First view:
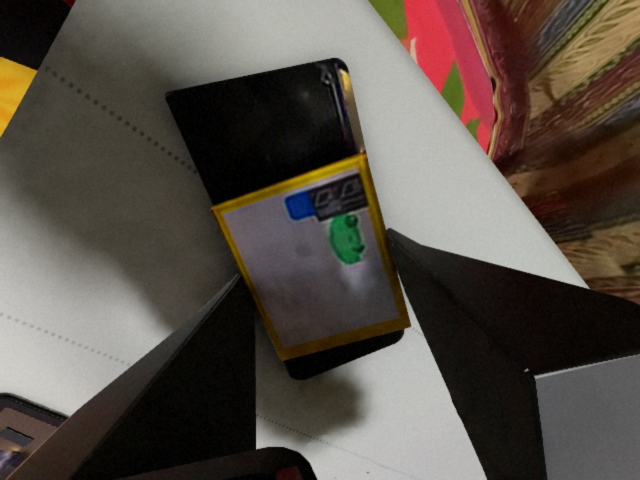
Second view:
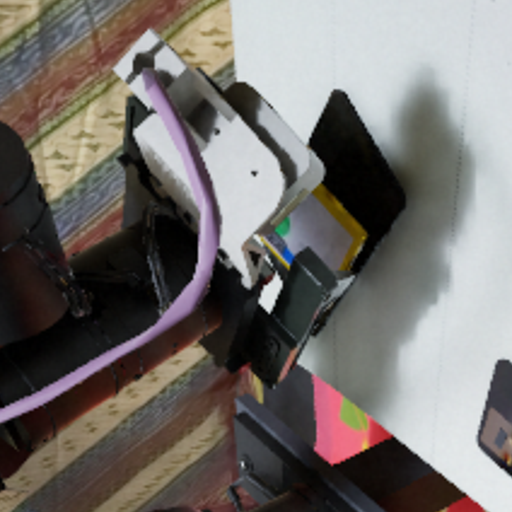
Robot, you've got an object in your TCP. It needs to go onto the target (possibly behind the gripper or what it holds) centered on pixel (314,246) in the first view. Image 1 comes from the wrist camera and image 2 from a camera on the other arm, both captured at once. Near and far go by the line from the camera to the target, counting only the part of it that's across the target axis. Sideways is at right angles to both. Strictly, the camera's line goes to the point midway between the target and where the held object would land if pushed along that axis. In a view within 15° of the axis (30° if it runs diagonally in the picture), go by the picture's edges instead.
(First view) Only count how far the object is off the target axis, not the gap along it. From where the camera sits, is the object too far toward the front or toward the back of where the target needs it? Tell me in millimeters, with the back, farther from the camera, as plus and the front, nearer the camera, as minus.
+4.6 mm
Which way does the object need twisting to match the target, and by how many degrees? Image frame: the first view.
Clockwise, 2°
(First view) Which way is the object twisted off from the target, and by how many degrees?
Counterclockwise, 2°
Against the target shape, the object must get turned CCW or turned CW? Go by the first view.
CW
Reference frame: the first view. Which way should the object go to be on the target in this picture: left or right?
right
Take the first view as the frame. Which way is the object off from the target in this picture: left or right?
left
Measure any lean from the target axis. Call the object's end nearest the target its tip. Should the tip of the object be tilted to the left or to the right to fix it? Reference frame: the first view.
The tip should be tilted to the left.
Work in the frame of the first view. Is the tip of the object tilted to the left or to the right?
The tip is tilted to the right.
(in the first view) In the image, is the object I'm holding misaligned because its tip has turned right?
Yes
